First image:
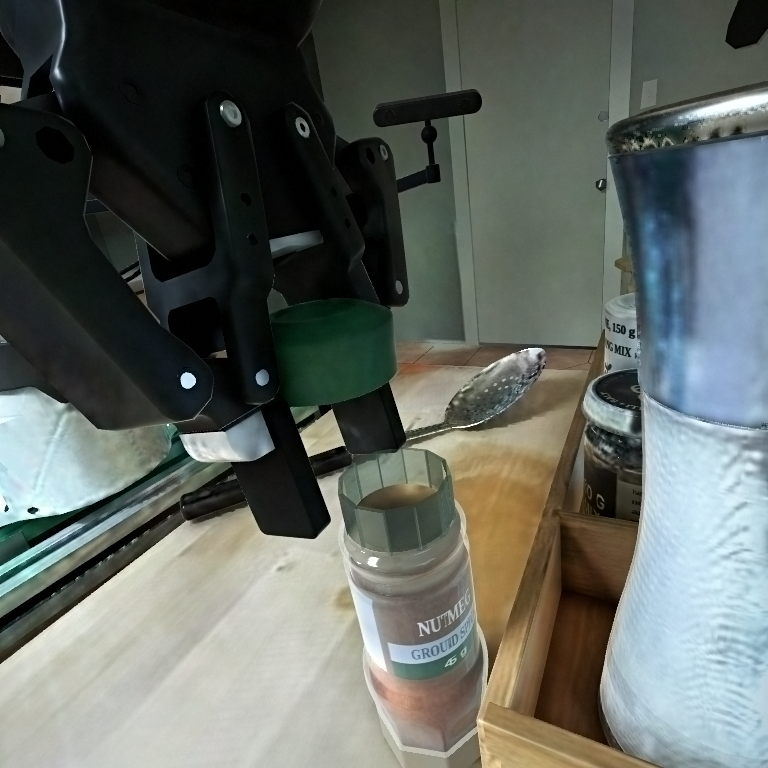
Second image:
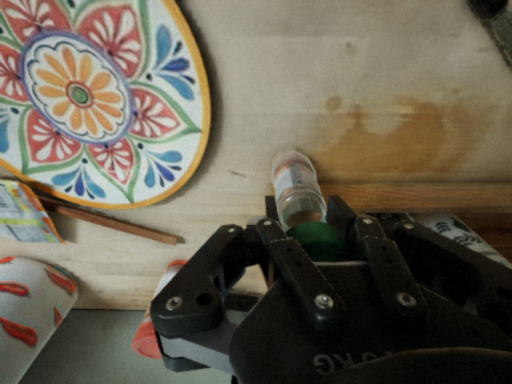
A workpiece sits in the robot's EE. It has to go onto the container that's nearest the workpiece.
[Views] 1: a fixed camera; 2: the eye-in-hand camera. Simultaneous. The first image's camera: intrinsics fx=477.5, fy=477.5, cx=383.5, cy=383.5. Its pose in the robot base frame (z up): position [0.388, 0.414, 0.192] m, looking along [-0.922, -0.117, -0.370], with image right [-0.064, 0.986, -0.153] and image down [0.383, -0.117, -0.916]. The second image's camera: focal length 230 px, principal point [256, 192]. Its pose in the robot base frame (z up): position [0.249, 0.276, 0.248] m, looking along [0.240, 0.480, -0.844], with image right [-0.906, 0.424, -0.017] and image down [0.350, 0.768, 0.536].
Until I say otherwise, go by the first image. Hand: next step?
Shift the workpiece 13.2 mm right and 4.7 mm closer to the camera. Then push it straight on.
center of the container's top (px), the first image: [393, 476]
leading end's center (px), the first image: [328, 377]
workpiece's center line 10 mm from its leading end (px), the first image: [321, 343]
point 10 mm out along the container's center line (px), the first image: [388, 447]
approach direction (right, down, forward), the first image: [0.15, 0.92, 0.37]
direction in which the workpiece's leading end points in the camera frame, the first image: [0.14, 0.92, 0.37]
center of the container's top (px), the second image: [305, 226]
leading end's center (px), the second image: [310, 246]
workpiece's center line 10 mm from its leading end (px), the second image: [313, 259]
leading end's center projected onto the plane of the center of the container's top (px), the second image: [301, 212]
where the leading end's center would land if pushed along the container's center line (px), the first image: [349, 477]
